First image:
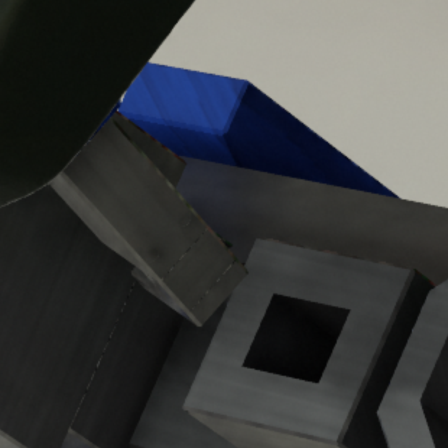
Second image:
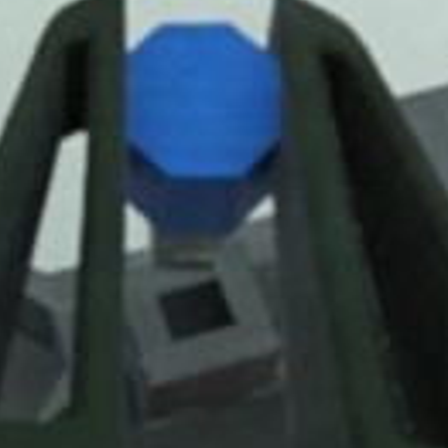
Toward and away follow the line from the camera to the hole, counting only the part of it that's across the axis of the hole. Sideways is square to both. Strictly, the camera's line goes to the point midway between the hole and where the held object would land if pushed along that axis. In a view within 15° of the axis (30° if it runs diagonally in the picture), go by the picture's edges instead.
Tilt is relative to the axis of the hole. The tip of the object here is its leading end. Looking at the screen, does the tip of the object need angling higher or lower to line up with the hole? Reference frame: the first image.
Higher
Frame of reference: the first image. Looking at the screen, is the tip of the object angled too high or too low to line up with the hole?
Too low
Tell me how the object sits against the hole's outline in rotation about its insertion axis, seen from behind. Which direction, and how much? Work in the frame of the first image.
Clockwise, 16.5 degrees
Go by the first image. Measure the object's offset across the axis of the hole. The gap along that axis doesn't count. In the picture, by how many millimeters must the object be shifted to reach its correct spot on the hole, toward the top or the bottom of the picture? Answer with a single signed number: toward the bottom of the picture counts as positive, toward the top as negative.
-1.0 mm
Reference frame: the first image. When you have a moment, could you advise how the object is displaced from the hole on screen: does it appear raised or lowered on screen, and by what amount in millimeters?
Lowered, 1.0 mm
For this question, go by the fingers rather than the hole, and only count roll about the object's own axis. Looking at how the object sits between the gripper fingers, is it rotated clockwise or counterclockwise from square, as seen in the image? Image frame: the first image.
Counterclockwise
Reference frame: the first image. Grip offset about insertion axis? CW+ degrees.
-2.8°
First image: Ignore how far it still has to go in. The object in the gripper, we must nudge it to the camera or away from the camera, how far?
Away from the camera, 2.6 mm.
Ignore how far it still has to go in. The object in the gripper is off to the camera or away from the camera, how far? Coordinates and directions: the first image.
To the camera, 2.6 mm.
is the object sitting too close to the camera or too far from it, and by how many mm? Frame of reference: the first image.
too close to the camera, 2.6 mm
